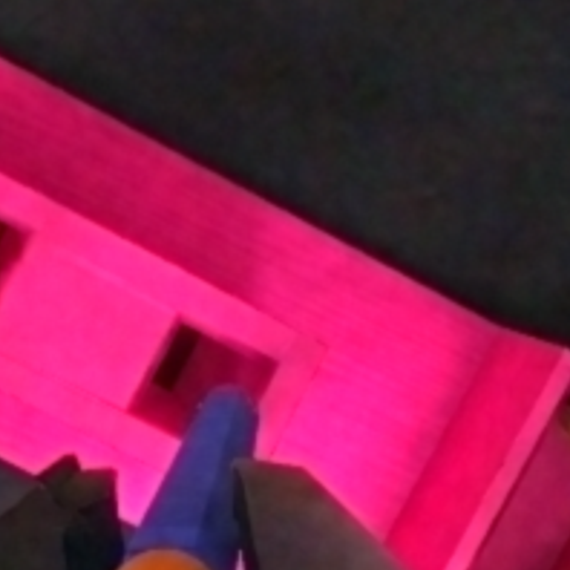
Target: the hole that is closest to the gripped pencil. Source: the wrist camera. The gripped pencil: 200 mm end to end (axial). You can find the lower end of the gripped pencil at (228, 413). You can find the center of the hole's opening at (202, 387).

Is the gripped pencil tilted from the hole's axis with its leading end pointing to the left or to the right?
right
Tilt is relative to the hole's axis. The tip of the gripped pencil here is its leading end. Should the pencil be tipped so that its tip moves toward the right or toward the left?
Its tip should move toward the left.
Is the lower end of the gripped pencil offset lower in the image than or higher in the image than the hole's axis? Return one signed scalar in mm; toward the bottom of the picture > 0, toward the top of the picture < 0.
4.0
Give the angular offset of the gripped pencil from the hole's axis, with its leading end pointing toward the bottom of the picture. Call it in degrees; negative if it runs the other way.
2
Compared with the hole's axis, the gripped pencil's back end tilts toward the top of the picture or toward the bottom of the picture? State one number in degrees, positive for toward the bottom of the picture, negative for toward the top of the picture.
-2
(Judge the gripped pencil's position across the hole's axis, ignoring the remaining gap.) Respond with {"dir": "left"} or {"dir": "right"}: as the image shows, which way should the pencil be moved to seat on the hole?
{"dir": "left"}
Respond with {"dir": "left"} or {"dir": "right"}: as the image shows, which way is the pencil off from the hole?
{"dir": "right"}
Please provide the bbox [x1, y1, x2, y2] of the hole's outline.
[127, 312, 277, 461]
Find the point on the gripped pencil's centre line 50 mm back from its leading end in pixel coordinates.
(218, 442)
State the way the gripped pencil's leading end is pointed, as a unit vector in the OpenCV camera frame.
[0.08, -0.10, 0.99]
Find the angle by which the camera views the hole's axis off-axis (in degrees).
10 degrees
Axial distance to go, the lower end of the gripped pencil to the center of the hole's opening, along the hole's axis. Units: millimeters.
Unclear when looking along the axis: probably 0 to 17 mm. A look from the side would help.
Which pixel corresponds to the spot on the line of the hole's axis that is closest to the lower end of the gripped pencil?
(206, 390)
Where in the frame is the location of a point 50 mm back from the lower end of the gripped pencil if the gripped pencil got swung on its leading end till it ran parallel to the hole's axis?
(273, 456)
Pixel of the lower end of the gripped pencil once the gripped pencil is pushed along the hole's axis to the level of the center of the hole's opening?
(224, 409)
